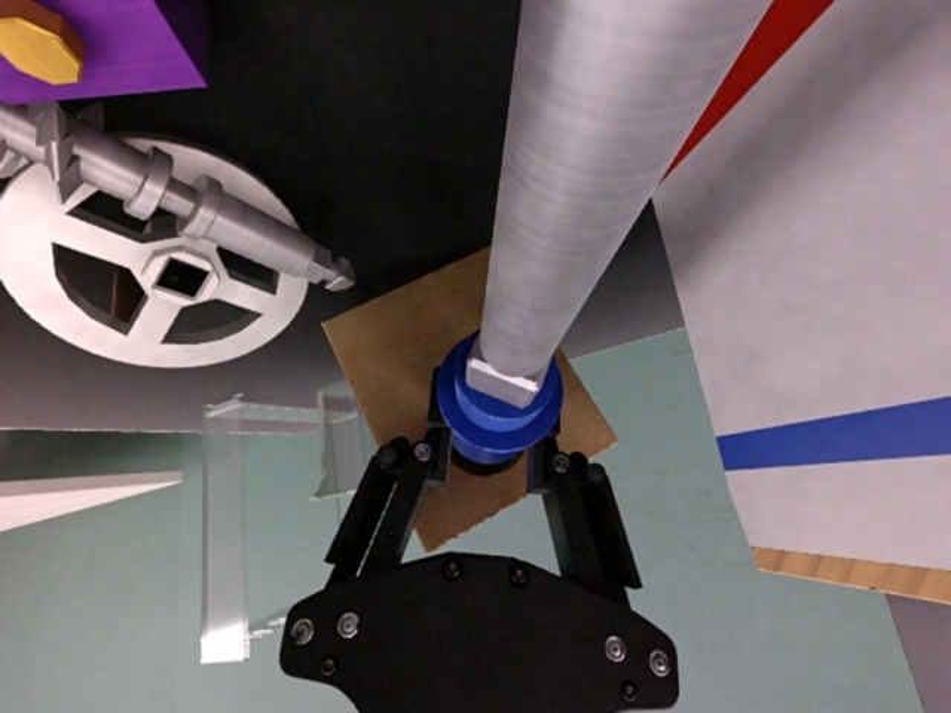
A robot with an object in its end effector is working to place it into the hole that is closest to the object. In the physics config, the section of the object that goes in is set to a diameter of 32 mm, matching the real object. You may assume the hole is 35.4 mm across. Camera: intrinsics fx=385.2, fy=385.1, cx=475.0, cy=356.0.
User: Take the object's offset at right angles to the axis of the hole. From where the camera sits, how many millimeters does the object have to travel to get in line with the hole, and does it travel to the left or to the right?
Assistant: 1.1 mm, to the left
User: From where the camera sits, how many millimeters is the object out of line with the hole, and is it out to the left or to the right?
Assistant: 1.1 mm, to the right
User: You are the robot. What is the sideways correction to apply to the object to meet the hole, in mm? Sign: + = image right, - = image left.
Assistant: -1.1 mm
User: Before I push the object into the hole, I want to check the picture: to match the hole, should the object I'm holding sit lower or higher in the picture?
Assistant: lower
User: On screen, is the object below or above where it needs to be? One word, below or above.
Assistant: above
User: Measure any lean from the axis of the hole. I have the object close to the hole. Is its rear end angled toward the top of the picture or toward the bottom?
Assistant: Top
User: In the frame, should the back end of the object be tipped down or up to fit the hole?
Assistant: down
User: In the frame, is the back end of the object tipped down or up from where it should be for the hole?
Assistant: up
